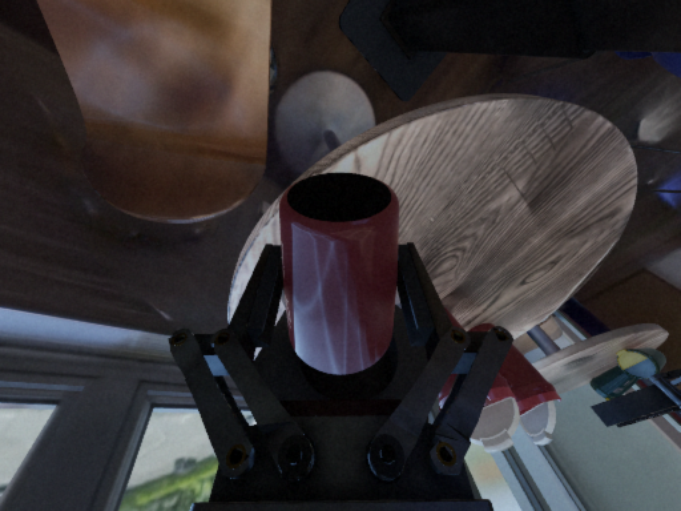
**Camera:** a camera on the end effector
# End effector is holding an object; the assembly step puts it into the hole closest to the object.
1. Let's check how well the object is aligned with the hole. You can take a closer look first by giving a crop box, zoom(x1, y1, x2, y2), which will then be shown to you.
zoom(190, 110, 500, 420)
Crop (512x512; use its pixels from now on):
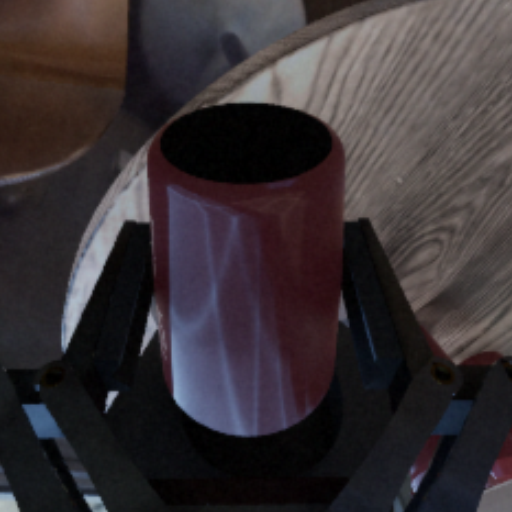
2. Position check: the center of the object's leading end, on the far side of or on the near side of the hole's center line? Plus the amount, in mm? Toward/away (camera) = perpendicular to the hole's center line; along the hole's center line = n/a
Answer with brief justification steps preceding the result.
Leading end at (248, 348), hole at (260, 390)
Gap along the axis ≈ 26.8 mm
Pushed straight in, it lands at (246, 377)
Its miss has a component of 11.6 px to the far side
Scale that way ≈ 1.75 px/mm
Offset = 11.6 / 1.75 = 6.6 mm
So: far side, 6.6 mm
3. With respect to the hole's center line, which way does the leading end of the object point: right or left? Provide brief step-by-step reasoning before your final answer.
Leading end at (248, 348)
50 mm back along its center line: (247, 279)
If it were straight, that would be at (254, 278)
The difference has a component of 6.9 px left
At about 2.44 px/mm, that's 6.9 / 2.44 = 2.8 mm
Its rear end leans asin(2.8 / 50) = 3° that way, so its leading end points right
So: right
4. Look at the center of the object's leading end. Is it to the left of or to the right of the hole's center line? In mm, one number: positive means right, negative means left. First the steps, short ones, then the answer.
Leading end at (248, 348), hole at (260, 390)
Gap along the axis ≈ 26.8 mm
Pushed straight in, it lands at (246, 377)
Its miss has a component of 16.1 px left
Scale that way ≈ 1.89 px/mm
Offset = 16.1 / 1.89 = 8.5 mm
So: -8.5
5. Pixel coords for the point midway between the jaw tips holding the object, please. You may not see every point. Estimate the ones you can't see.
(246, 220)
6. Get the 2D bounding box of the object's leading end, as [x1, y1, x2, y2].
[163, 285, 334, 436]
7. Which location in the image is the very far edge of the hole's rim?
(266, 324)
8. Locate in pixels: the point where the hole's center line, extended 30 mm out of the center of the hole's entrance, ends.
(265, 358)
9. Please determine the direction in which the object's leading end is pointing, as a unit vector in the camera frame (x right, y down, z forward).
[0.01, 0.75, 0.66]
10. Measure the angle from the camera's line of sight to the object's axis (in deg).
33°
